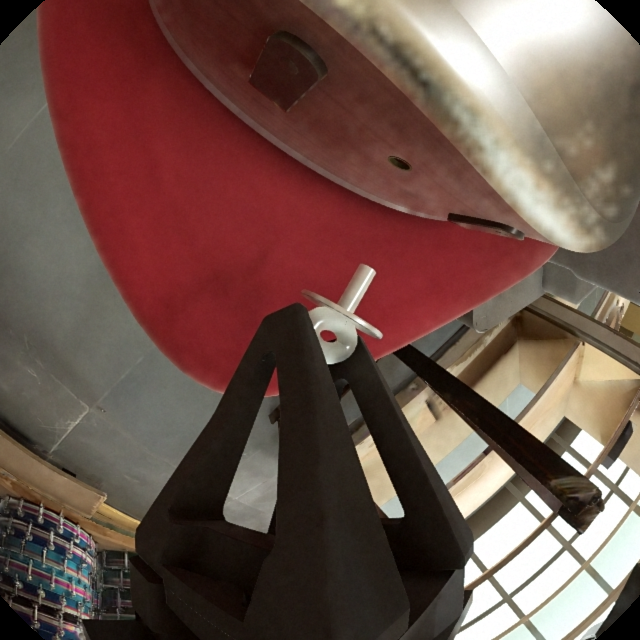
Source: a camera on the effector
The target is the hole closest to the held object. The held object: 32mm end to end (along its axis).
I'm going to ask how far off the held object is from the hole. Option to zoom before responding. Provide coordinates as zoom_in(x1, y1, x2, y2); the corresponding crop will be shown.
zoom_in(200, 110, 480, 390)
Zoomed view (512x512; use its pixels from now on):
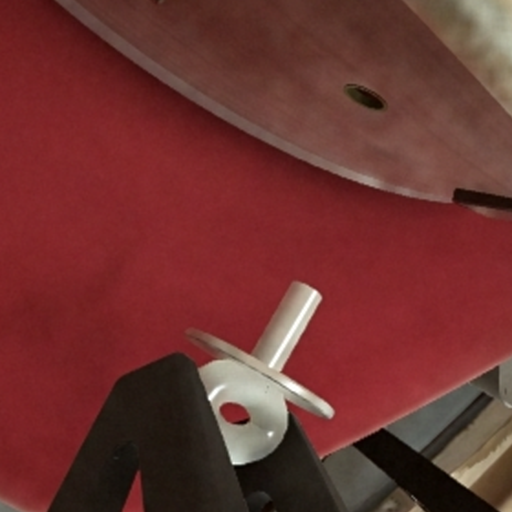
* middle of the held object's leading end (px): [306, 290]
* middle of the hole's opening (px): [365, 99]
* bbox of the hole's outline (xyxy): [347, 88, 382, 109]
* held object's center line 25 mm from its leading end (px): [230, 422]
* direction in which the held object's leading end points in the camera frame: [0.50, -0.87, 0.01]
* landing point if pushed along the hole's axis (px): [390, 118]
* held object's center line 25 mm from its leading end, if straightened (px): [240, 421]
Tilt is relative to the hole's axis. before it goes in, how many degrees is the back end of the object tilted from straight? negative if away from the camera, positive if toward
+14°
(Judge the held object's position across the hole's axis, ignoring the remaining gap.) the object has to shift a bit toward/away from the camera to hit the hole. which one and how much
toward, 3 mm
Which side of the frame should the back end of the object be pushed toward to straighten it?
Right
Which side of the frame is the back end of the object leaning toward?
Left
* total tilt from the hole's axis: 14 degrees
